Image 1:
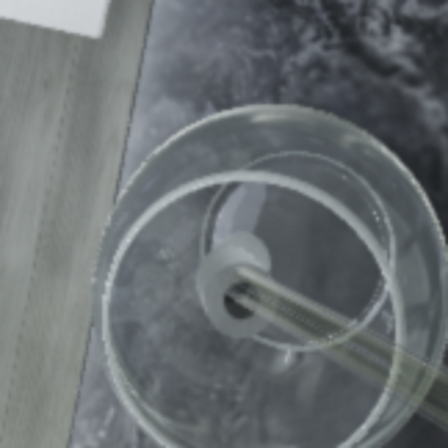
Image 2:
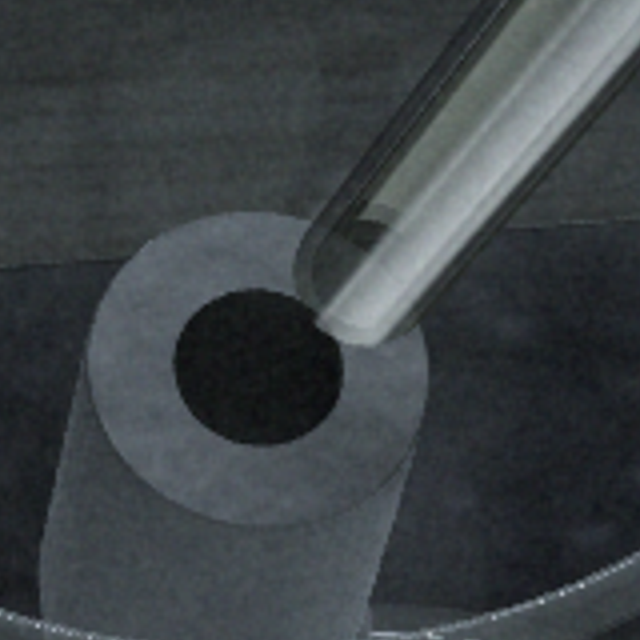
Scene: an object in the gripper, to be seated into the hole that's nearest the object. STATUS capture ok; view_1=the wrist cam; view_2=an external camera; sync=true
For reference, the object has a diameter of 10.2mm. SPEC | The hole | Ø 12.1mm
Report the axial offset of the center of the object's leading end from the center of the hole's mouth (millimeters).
8.9 mm

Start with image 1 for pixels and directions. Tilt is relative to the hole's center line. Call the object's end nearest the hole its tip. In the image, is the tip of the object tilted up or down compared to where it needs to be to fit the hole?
up

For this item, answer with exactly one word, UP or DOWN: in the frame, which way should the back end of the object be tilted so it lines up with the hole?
UP

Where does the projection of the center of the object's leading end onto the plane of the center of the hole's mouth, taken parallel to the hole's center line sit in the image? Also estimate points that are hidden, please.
(236, 278)

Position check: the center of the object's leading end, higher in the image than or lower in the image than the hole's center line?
higher

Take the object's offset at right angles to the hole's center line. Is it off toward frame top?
Yes

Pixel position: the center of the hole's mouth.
(242, 300)

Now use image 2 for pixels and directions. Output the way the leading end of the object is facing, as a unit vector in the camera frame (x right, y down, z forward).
[-0.15, 0.20, 0.97]

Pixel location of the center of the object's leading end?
(365, 274)

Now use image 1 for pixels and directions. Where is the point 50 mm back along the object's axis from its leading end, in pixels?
(309, 322)

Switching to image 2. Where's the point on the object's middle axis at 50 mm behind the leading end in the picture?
(470, 145)

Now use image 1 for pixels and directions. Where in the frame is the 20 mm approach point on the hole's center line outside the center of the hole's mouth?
(250, 314)

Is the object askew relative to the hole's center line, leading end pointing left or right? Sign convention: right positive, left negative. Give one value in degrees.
-14

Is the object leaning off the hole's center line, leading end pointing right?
no

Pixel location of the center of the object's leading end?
(239, 283)

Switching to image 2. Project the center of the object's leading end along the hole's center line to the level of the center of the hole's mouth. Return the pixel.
(350, 324)

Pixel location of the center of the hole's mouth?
(258, 367)
